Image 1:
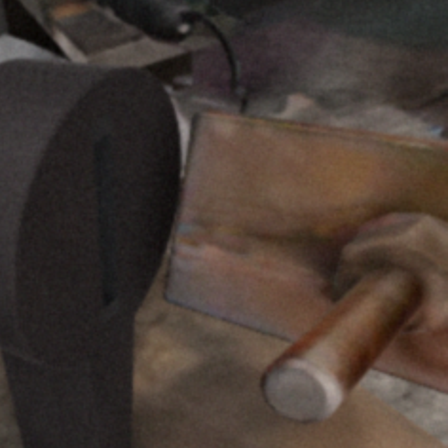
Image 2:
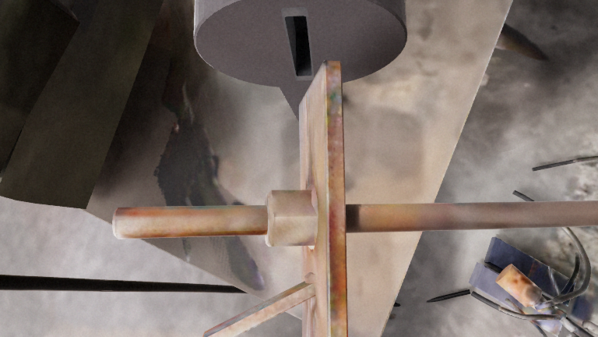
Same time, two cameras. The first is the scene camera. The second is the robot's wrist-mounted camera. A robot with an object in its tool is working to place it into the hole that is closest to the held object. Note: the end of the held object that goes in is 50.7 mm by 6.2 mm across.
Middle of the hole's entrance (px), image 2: x=300, y=50
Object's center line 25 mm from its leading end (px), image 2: x=318, y=150
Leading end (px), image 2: x=317, y=85
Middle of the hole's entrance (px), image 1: x=106, y=225
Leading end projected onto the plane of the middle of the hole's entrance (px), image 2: x=315, y=42
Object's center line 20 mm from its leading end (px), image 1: x=264, y=228
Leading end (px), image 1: x=181, y=208

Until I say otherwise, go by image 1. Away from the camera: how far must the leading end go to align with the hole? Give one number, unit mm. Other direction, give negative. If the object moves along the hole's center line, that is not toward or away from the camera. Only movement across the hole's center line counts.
-1.9

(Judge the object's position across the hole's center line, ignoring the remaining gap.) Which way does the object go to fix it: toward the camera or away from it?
Toward the camera, 1.9 mm.
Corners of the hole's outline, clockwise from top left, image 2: x=284, y=16, x=306, y=15, x=312, y=75, x=296, y=76
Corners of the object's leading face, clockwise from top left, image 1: x=191, y=111, x=202, y=107, x=172, y=294, x=161, y=301

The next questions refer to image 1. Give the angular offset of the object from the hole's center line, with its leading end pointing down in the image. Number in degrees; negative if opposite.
-1
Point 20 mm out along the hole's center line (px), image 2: x=301, y=98

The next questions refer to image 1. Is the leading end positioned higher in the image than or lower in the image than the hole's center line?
Higher

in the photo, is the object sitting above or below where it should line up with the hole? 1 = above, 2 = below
1

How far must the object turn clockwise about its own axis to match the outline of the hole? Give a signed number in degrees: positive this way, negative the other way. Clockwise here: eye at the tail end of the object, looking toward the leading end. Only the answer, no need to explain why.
-13

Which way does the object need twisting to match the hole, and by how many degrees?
Counterclockwise, 13°
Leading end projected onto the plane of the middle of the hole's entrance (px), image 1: x=118, y=195

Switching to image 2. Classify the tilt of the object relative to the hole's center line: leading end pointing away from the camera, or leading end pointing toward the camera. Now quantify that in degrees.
Toward, 2°

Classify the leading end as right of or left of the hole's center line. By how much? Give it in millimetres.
Right, 6.1 mm
